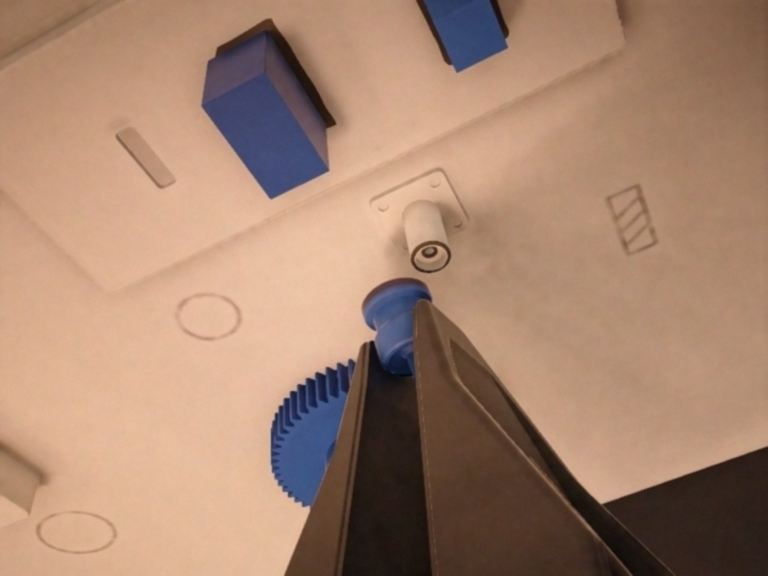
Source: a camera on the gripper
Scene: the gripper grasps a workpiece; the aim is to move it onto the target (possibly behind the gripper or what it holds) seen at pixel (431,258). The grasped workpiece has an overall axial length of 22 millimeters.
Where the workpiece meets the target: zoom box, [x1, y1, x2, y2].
[310, 180, 530, 400]
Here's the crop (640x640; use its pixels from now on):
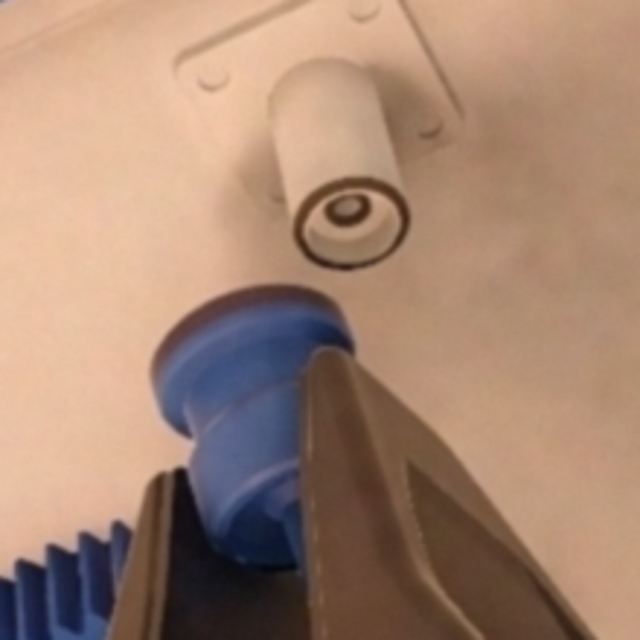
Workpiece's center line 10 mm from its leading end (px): x=287, y=458
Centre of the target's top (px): x=352, y=228
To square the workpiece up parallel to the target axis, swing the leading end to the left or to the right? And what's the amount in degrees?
Right, 8°
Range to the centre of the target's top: 16.3 cm
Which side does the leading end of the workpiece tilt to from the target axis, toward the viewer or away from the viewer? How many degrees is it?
Toward, 11°
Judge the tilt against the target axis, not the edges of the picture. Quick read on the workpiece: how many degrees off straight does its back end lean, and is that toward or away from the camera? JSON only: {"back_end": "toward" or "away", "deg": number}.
{"back_end": "away", "deg": 11}
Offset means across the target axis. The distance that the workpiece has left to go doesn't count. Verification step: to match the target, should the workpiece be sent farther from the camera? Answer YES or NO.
NO
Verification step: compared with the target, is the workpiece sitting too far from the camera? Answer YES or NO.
YES
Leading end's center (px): x=246, y=347
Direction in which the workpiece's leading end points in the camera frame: [-0.27, -0.75, 0.60]
